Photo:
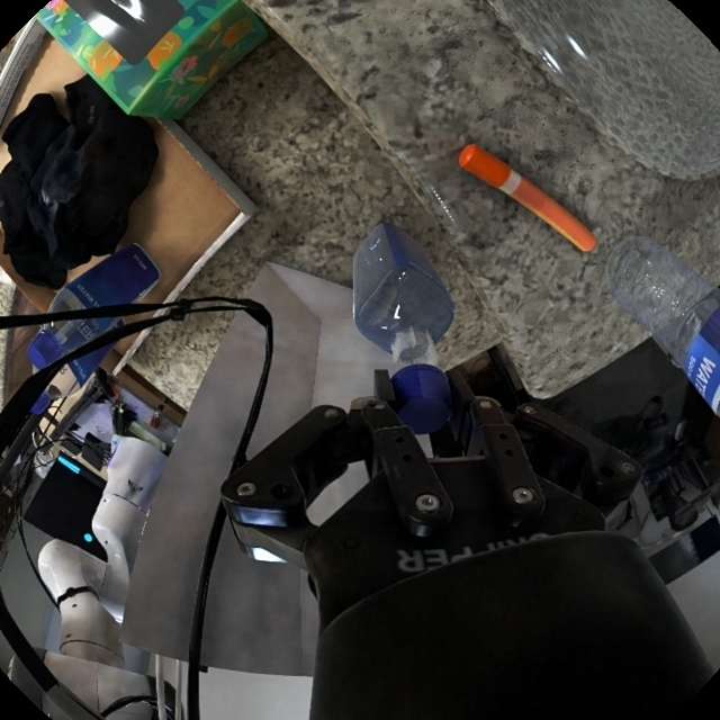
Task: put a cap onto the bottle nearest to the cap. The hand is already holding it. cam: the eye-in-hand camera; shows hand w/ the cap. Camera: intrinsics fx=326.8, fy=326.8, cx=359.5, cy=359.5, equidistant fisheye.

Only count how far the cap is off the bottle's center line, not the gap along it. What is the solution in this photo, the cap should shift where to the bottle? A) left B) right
B

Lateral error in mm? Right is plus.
-2.3 mm

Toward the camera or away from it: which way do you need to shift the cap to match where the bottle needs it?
Away
